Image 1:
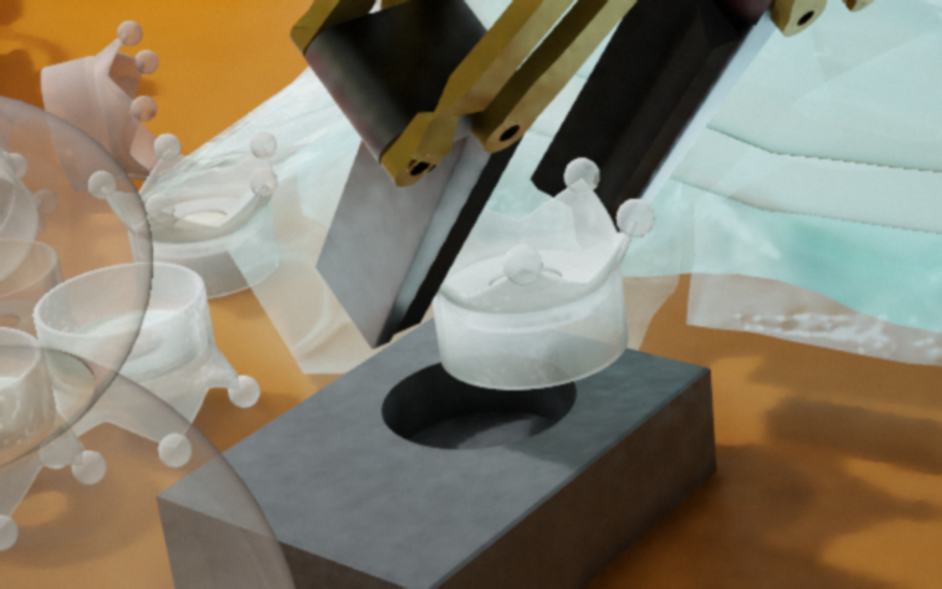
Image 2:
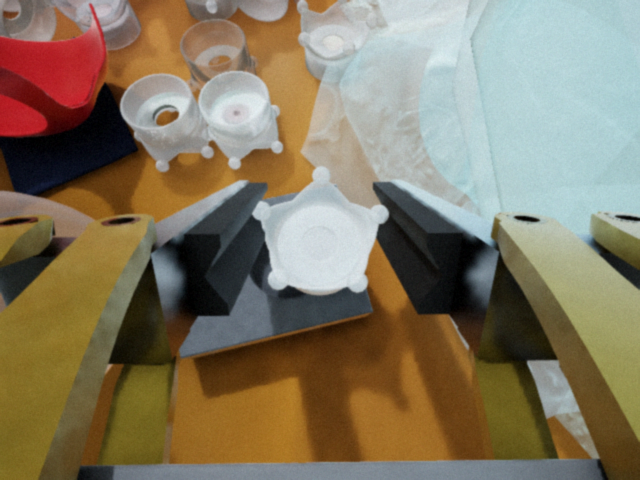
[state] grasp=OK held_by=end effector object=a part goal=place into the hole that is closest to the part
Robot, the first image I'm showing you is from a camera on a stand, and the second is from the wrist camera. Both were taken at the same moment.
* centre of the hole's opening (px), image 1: (478, 399)
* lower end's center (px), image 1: (534, 347)
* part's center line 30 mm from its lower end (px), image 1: (517, 211)
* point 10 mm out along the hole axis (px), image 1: (473, 355)
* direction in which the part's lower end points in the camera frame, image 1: [0.12, 0.91, 0.40]
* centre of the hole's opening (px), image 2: (287, 257)
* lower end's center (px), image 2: (319, 253)
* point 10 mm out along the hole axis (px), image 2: (285, 251)
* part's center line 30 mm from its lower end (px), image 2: (319, 228)
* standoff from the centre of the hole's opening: 5.7 mm
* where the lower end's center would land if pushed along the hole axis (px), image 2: (319, 257)
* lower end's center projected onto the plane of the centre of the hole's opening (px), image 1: (536, 371)
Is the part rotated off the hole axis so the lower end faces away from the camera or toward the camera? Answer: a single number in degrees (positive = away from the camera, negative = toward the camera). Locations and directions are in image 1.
-1
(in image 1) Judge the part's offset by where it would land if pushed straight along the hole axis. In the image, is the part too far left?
No
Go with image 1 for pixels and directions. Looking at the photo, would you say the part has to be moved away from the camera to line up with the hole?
No
